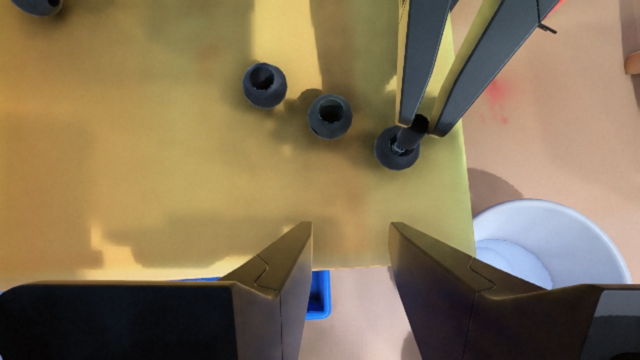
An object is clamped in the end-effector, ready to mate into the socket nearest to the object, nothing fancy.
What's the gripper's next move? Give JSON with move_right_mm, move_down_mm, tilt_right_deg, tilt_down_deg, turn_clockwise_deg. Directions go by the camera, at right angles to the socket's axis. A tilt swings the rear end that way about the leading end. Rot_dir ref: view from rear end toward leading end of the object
{"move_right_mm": -0.3, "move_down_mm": 0.3, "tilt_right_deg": 0, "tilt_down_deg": 12, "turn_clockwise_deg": 0}
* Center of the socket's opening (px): (402, 144)
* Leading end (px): (407, 140)
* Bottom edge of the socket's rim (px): (402, 156)
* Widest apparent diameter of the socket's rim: 25 px
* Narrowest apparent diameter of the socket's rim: 24 px
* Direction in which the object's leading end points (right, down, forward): [-0.02, 0.30, 0.95]
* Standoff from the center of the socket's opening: 5.2 mm
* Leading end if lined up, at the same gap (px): (406, 141)
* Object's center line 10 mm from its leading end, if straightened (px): (416, 133)
